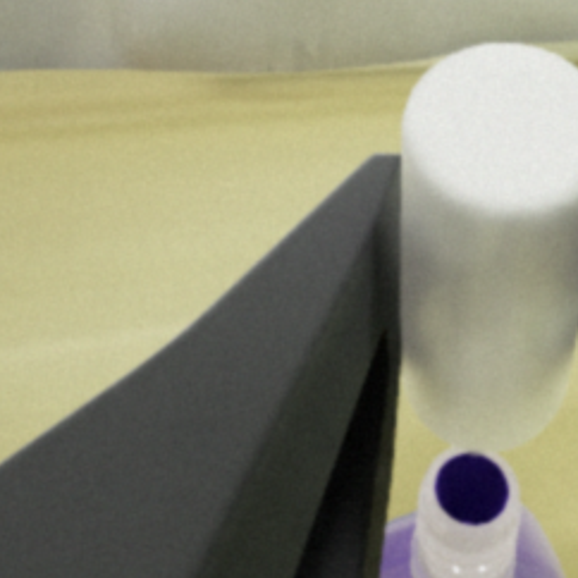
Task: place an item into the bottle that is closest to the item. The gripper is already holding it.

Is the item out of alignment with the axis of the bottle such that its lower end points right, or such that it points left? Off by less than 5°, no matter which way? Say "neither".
neither
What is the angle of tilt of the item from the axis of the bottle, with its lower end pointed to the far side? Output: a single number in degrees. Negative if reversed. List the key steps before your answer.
If it were straight, the item would be seen about 39° from end-on
It's seen about 16° from end-on
Its top leans 39 - 16 = 23° to the near side, so its lower end points to the far side
Answer: 23
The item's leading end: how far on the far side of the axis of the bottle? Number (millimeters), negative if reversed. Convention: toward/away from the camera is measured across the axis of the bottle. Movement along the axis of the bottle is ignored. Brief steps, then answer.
Lower end at (476, 442), bottle at (471, 486)
Gap along the axis ≈ 3.6 mm
Pushed straight in, it lands at (473, 462)
Its miss has a component of 23.9 px to the far side
Scale that way ≈ 7.5 px/mm
Offset = 23.9 / 7.5 = 3.2 mm
Answer: 3.2
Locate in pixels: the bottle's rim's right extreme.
(508, 493)
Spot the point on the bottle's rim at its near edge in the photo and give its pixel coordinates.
(467, 523)
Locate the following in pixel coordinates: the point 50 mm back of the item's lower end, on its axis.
(495, 252)
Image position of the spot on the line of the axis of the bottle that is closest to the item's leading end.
(474, 465)
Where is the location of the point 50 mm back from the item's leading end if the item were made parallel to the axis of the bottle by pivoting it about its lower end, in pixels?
(523, 93)
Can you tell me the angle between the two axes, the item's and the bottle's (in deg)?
24°
